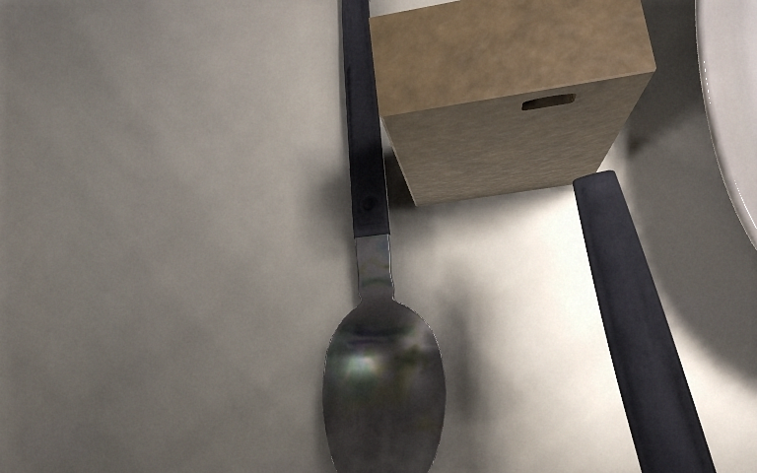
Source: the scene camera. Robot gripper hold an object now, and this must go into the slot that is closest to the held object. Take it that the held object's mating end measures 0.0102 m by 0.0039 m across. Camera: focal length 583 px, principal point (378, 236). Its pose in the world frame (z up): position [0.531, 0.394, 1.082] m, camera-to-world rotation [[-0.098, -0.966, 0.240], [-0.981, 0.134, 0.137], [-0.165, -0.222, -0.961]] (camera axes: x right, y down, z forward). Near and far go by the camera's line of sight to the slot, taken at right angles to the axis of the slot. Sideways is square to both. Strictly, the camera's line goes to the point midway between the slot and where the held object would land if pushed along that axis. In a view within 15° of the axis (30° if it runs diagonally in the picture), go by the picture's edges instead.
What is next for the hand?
Swing the object's rear end 4° to the left and 10° away from the viewer, pivoting on its leading end. Twist it 12° clockwise, as seen from its rear end. Shift the object 6 mm to the left and 2 mm toward the viewer. Then slide it straight in.
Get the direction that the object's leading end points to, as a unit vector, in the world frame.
[0.98, 0.02, -0.18]
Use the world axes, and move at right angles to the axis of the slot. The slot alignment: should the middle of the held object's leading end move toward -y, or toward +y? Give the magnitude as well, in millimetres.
+y, 7 mm
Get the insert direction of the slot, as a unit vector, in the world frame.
[1.00, 0.00, 0.00]
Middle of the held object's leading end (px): (592, 174)
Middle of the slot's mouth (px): (548, 101)
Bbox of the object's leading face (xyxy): [571, 166, 613, 182]
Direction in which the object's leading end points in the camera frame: [-0.09, -0.91, 0.41]
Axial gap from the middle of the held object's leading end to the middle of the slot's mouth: 18 mm
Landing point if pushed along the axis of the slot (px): (577, 99)
